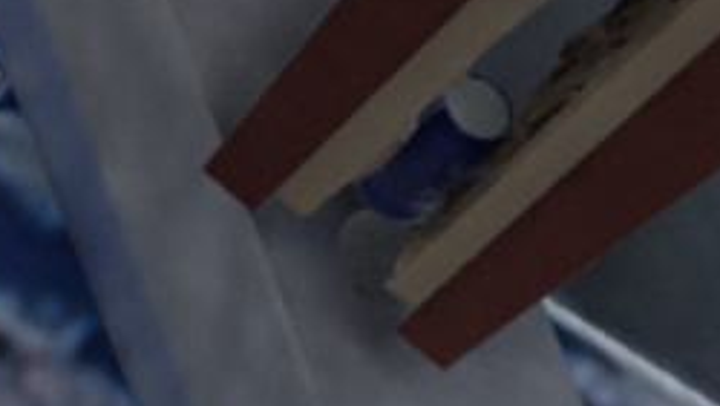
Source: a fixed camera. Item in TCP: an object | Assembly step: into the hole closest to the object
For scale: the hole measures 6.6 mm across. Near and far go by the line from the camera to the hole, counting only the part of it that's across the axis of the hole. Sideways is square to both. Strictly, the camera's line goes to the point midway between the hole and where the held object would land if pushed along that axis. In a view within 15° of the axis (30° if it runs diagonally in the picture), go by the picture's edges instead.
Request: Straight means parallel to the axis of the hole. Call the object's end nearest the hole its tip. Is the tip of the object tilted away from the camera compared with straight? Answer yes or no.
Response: yes

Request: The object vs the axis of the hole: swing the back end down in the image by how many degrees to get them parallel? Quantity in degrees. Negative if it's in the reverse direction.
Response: 5

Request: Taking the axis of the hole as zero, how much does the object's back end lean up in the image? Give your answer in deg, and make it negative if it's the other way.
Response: 5

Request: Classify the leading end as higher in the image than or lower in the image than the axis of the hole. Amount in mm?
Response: 3 mm higher

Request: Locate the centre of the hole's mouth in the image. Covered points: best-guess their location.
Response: (388, 262)

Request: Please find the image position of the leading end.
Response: (391, 187)

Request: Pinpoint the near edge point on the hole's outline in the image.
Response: (352, 285)

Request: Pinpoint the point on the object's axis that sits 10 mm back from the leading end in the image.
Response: (470, 114)

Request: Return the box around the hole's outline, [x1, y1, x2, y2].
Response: [338, 208, 437, 315]

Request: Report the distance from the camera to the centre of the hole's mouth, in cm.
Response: 18.9 cm

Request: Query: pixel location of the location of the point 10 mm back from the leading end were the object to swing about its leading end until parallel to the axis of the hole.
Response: (501, 117)

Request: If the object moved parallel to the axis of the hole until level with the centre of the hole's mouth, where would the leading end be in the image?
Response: (367, 202)
